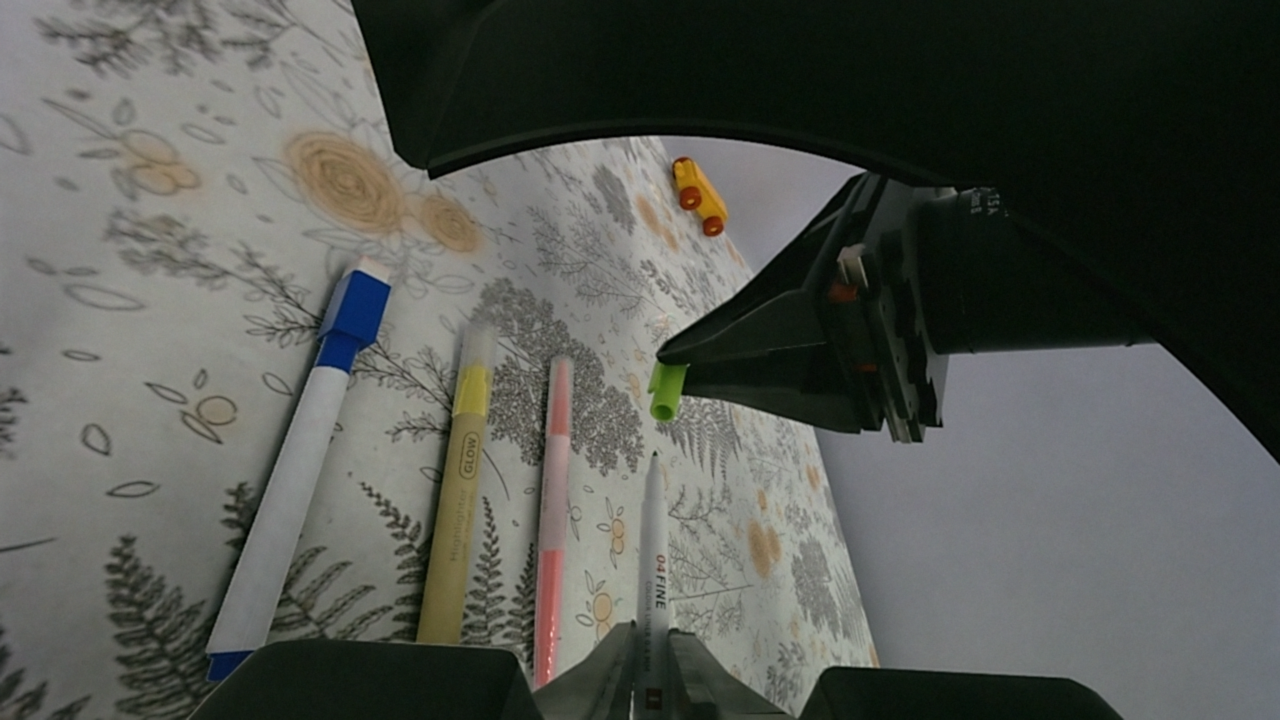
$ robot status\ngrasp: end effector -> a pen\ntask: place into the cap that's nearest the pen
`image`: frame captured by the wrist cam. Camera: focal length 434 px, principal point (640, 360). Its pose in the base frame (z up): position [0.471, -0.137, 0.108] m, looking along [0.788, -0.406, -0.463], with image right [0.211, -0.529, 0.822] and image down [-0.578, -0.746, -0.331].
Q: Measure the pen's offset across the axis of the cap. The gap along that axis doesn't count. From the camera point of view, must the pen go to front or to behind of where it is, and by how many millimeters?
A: To front, 11.3 mm

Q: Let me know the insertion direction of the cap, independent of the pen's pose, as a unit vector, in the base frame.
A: [1.00, 0.00, 0.00]

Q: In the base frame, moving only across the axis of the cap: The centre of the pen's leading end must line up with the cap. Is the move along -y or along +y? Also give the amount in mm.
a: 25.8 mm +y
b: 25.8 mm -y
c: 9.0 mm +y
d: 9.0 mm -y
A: c

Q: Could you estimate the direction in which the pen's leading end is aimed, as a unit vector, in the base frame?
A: [0.97, 0.23, -0.06]

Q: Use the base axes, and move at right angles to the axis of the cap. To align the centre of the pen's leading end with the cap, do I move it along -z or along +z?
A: +z

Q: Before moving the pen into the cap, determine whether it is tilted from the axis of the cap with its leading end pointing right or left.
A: left

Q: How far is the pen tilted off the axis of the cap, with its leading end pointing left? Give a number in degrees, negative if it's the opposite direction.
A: 11

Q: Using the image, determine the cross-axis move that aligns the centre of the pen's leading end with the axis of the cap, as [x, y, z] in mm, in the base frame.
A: [0.0, 9.0, 6.8]

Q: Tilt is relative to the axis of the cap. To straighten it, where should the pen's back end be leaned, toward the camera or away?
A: It should be leaned toward the camera.
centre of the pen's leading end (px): (655, 450)
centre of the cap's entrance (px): (662, 412)
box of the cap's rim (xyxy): [652, 404, 672, 419]
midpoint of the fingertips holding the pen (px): (651, 623)
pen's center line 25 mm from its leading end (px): (654, 508)
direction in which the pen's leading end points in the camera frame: [0.04, -0.71, 0.70]
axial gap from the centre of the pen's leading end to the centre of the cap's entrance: 11.2 mm
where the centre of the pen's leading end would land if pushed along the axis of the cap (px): (659, 431)
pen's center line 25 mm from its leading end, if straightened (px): (642, 501)
